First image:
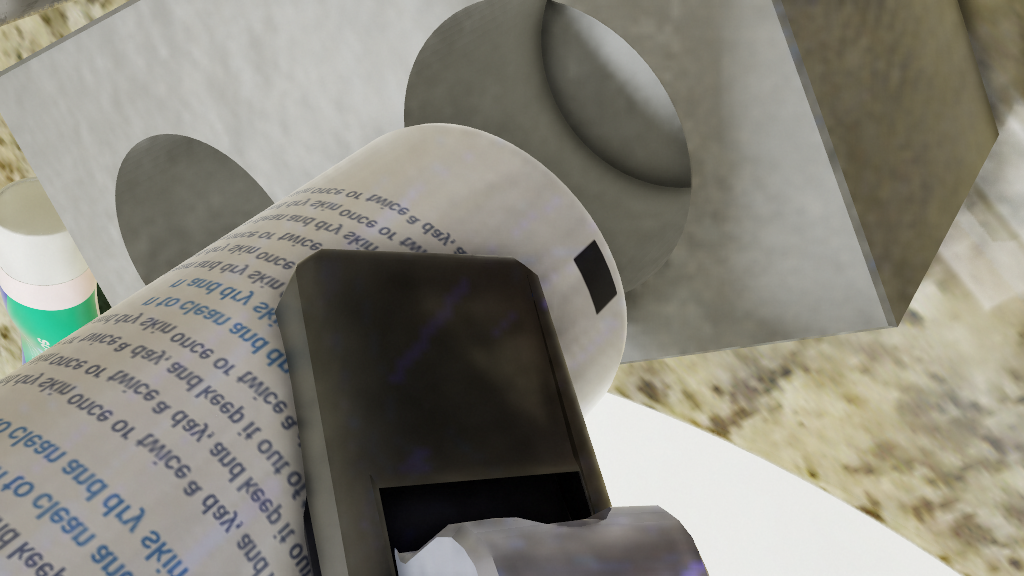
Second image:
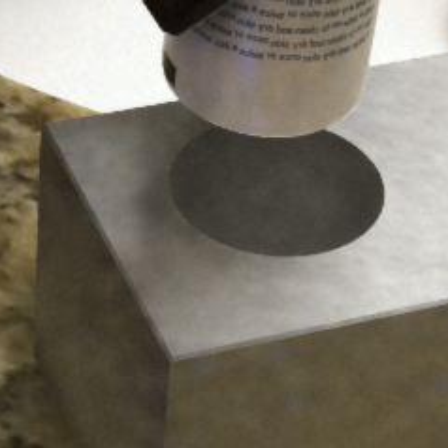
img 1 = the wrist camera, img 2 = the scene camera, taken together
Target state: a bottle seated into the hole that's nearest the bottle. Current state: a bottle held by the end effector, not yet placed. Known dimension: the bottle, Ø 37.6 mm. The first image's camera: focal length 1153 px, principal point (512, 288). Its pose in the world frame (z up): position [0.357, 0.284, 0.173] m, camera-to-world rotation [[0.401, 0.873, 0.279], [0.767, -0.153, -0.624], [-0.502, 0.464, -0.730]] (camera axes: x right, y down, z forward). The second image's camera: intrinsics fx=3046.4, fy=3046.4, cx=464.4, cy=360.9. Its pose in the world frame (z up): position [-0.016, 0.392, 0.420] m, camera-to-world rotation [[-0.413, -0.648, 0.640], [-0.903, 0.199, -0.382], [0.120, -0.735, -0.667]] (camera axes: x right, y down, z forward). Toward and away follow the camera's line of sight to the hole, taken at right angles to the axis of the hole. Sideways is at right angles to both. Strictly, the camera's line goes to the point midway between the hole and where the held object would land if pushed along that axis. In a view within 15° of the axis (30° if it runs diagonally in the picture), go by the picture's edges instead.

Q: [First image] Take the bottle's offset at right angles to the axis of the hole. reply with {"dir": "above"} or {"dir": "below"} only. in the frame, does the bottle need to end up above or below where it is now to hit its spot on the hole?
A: {"dir": "above"}
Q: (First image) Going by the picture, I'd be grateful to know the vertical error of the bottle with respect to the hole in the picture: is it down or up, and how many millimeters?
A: Down, 6 mm
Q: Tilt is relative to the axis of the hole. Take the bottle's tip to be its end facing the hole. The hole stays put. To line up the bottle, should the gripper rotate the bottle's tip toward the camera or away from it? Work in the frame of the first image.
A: Rotate the tip 3.2° away from the camera.
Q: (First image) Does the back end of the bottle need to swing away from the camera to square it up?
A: No
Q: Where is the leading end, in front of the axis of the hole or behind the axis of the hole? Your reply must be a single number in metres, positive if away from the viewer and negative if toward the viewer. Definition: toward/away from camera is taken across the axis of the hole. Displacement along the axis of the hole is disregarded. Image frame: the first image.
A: 0.000
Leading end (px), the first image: (489, 269)
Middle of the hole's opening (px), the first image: (538, 157)
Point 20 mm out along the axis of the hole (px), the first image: (451, 226)
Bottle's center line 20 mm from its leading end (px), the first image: (379, 364)
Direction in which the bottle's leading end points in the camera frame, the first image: [0.54, -0.48, 0.69]
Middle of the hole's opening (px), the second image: (277, 186)
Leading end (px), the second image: (261, 84)
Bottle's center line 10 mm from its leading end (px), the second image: (268, 39)
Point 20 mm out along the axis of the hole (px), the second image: (285, 101)
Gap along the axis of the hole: 0.020 m
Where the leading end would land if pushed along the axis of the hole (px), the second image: (253, 169)
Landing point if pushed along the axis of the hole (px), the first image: (572, 196)
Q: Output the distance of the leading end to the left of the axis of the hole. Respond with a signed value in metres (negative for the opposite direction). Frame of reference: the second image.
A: 0.005
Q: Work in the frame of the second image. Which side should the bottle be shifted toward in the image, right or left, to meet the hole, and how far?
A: Right, 5 mm
